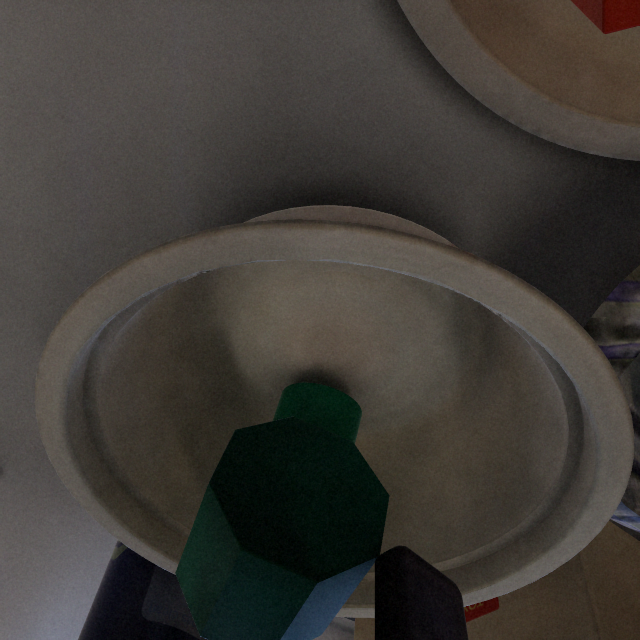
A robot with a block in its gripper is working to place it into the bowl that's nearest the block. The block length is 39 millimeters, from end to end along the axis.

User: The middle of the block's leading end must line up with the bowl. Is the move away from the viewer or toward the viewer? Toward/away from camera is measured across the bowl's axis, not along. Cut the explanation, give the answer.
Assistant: away
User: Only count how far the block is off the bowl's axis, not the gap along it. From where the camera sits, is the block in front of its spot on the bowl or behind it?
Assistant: in front
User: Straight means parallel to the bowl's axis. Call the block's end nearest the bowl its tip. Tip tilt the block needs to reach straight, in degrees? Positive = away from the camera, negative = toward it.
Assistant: -5°
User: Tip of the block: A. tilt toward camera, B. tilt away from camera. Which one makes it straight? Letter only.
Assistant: A
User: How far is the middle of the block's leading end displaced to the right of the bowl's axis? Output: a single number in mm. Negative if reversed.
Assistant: -5.7
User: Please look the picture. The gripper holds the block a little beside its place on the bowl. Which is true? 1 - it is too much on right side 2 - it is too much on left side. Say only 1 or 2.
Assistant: 2
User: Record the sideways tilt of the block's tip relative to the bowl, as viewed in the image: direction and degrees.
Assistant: Right, 7°
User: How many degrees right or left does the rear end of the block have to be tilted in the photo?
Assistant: 7° right.
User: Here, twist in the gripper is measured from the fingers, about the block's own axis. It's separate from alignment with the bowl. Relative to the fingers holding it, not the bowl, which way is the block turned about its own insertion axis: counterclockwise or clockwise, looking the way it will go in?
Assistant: Counterclockwise
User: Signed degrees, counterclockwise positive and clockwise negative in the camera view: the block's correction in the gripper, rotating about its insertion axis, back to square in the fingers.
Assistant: -24°
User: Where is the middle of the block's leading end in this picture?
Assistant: (299, 474)
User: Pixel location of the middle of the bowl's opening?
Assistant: (320, 477)
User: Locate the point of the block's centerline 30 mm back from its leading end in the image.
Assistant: (266, 575)
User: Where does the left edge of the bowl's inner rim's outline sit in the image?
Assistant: (68, 440)
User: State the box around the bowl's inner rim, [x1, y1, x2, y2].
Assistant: [65, 262, 595, 603]
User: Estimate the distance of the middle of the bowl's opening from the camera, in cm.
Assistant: 16.8 cm
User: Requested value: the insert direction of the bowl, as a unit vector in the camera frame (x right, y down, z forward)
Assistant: [0.10, -0.62, 0.78]
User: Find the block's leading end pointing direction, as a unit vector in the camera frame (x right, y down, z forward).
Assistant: [0.22, -0.53, 0.82]
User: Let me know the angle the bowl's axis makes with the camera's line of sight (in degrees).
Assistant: 53 degrees
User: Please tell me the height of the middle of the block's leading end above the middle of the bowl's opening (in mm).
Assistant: 3.0 mm
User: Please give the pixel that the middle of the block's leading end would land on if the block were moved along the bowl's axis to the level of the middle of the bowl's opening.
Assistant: (301, 465)
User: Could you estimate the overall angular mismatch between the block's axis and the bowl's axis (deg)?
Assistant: 9 degrees
